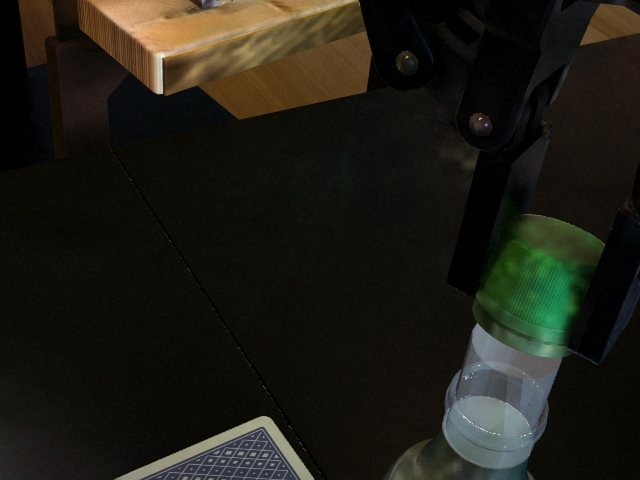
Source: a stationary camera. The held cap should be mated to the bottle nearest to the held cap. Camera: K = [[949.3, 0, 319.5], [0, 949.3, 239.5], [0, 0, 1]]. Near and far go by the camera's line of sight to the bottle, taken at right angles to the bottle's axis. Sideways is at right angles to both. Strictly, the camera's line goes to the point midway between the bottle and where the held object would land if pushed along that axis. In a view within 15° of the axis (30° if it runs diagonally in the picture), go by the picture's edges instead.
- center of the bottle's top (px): (516, 344)
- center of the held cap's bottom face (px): (524, 325)
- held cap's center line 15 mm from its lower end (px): (548, 269)
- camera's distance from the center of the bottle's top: 22.3 cm
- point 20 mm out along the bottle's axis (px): (537, 279)
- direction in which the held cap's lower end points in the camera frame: [-0.24, 0.87, 0.44]
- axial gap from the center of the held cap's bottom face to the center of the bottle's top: 5 mm
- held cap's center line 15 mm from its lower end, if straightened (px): (541, 277)
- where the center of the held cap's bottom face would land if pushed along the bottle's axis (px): (519, 341)

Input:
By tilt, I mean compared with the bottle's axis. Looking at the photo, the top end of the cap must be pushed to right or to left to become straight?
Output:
left

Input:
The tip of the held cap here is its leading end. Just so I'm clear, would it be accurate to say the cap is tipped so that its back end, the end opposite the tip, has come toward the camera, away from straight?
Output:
No

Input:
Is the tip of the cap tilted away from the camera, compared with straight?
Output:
No

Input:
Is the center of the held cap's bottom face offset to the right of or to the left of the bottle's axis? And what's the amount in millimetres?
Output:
0 mm

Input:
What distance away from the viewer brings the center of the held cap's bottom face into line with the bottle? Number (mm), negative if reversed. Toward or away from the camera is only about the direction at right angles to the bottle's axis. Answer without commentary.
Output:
-1

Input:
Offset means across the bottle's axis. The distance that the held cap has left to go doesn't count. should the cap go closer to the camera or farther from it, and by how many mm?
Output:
closer to the camera, 1 mm
